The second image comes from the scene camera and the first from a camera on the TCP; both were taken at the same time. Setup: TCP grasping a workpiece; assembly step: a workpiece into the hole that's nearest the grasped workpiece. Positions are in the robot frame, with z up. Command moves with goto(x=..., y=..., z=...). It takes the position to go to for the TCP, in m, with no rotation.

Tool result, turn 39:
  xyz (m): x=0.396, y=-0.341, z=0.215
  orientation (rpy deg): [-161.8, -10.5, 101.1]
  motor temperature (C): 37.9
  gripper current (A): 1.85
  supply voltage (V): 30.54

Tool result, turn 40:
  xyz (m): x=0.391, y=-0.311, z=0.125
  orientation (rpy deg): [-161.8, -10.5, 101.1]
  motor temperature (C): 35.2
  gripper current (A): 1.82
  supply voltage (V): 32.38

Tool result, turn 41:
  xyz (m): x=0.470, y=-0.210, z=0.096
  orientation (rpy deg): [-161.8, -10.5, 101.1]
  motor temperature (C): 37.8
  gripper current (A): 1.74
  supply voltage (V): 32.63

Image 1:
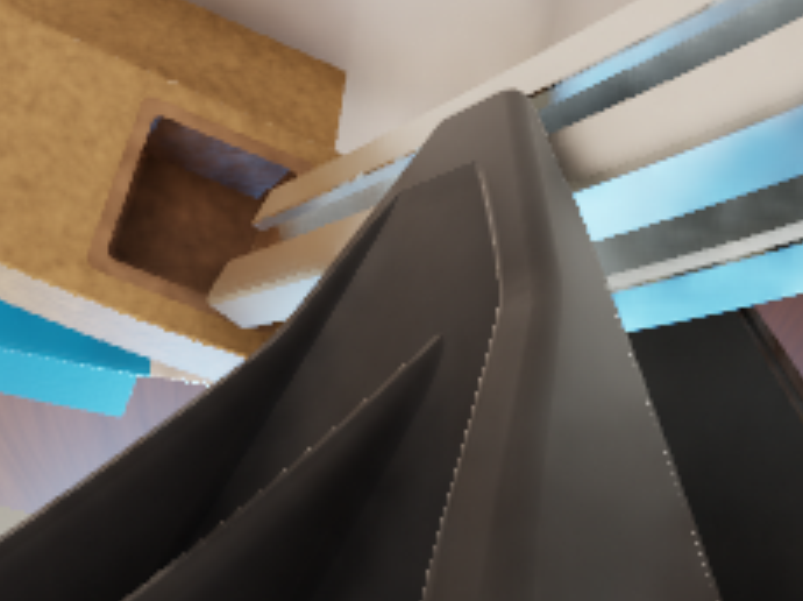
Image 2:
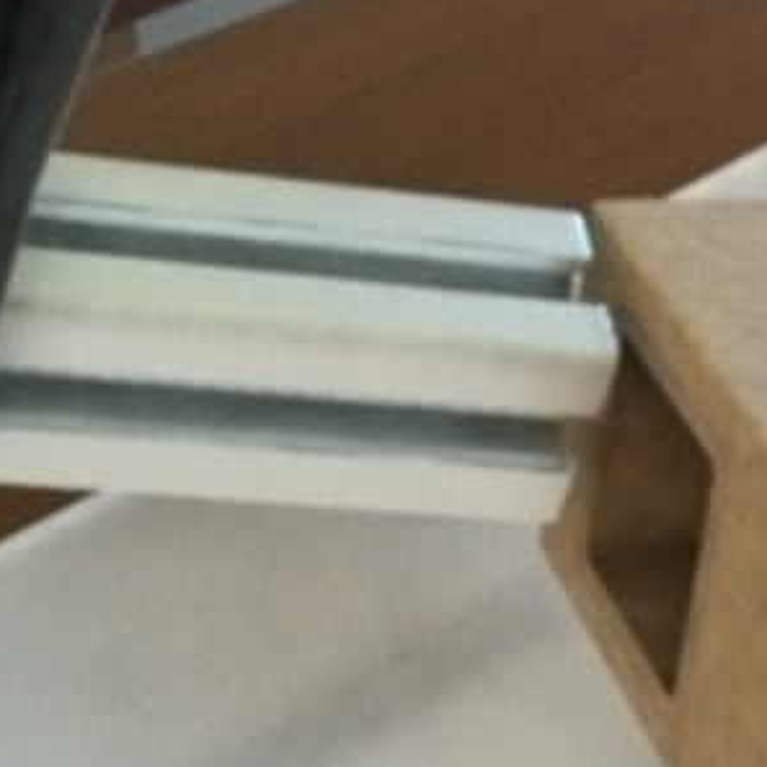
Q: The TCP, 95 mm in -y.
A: goto(x=0.470, y=-0.305, z=0.096)
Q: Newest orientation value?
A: [-161.8, -10.5, 101.1]
